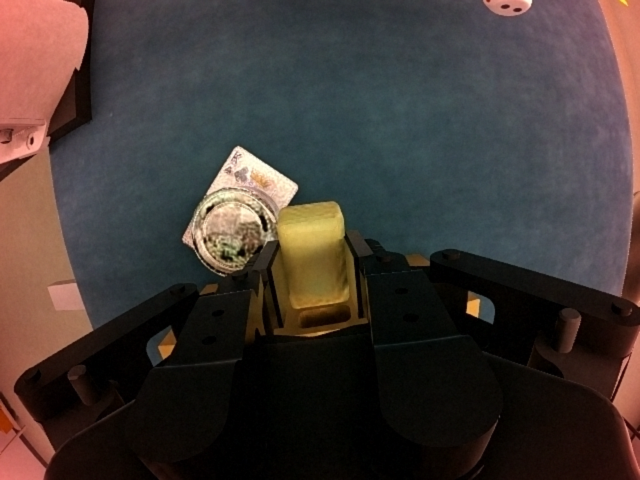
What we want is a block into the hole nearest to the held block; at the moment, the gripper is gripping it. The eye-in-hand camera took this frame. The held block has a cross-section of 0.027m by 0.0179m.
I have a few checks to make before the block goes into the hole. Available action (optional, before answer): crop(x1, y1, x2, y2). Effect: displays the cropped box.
crop(220, 160, 450, 390)
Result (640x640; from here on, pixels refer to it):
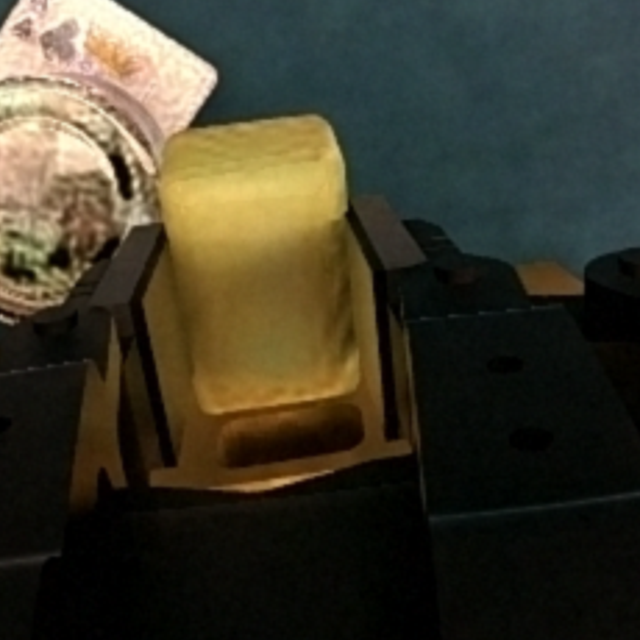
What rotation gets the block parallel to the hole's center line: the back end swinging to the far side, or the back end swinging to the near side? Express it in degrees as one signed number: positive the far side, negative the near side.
+10
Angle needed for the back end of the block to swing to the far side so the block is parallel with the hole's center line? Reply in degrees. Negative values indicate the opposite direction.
+10
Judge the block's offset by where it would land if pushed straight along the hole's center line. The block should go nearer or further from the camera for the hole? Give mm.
Further, 12 mm.
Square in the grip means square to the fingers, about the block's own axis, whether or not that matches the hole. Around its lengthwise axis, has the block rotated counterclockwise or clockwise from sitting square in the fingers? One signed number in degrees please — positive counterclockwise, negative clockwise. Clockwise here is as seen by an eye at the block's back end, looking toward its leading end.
+1
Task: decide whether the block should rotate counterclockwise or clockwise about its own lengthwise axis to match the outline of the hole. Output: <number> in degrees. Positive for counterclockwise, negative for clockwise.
+1
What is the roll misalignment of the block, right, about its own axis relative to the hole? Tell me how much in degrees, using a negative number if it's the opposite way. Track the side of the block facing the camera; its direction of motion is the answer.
-1
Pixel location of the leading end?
(280, 384)
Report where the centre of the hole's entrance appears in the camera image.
(290, 434)
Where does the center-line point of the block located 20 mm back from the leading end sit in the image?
(265, 277)
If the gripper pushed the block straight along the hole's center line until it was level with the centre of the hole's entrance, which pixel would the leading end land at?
(293, 467)
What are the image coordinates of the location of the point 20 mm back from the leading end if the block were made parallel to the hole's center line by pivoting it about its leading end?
(263, 269)
